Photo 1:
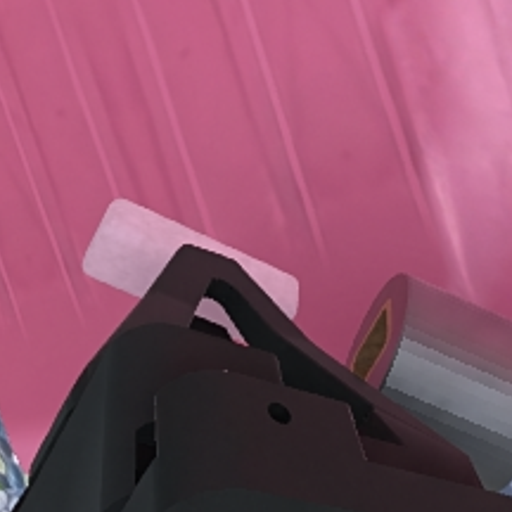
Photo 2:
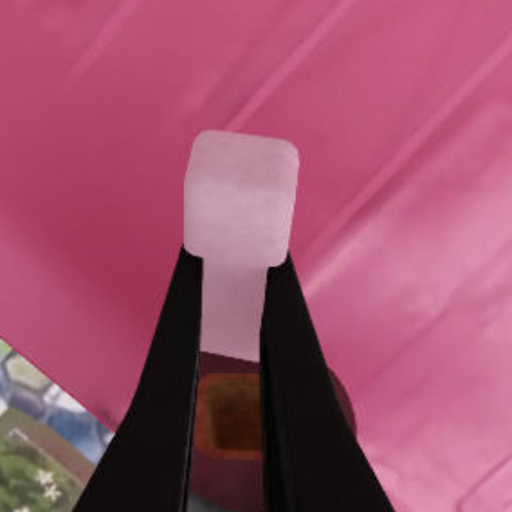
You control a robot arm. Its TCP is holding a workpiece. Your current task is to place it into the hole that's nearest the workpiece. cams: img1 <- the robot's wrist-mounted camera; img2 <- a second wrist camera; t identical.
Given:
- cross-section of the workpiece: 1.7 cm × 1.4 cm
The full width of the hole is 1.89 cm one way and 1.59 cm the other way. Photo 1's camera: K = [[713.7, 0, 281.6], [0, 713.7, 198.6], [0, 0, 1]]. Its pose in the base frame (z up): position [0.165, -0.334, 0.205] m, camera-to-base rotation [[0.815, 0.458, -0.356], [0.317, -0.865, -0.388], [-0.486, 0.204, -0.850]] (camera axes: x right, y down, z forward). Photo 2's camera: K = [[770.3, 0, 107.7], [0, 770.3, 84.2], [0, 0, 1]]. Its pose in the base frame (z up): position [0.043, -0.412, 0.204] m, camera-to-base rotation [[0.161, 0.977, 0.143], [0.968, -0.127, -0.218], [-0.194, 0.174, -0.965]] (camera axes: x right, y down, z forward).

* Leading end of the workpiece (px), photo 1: [285, 316]
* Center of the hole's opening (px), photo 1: [369, 351]
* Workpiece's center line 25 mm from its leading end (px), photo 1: [193, 275]
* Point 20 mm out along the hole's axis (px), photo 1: [293, 318]
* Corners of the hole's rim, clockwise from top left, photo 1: [386, 303], [387, 341], [351, 400], [353, 359]
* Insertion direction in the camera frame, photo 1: [0.91, 0.40, 0.05]
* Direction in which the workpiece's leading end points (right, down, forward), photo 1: [0.88, 0.43, 0.22]
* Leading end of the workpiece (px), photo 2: [229, 329]
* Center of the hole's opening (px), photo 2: [251, 414]
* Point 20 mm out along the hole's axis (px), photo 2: [246, 353]
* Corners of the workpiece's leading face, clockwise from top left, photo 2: [195, 293], [274, 308], [267, 368], [183, 351]
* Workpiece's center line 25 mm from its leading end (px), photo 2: [235, 254]
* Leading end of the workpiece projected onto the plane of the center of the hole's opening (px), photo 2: [236, 395]
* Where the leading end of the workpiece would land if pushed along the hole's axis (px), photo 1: [364, 350]
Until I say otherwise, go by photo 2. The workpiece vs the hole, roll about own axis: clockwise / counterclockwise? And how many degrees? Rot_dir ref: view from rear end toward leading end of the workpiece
7° clockwise
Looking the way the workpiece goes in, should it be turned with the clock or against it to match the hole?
Against it
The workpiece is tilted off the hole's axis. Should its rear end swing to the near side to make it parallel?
No
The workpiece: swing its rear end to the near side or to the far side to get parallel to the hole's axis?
Far side
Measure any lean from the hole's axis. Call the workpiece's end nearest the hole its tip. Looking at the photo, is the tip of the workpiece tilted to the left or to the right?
To the left.
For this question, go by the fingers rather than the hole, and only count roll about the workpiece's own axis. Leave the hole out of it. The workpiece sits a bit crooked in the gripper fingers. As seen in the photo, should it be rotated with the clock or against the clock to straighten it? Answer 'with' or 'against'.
against
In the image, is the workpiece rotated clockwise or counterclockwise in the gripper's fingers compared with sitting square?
clockwise
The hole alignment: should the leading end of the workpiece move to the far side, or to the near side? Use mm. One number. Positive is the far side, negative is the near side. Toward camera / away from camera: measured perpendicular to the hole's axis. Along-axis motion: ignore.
-4.7
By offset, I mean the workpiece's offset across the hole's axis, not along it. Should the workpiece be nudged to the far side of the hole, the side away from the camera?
No
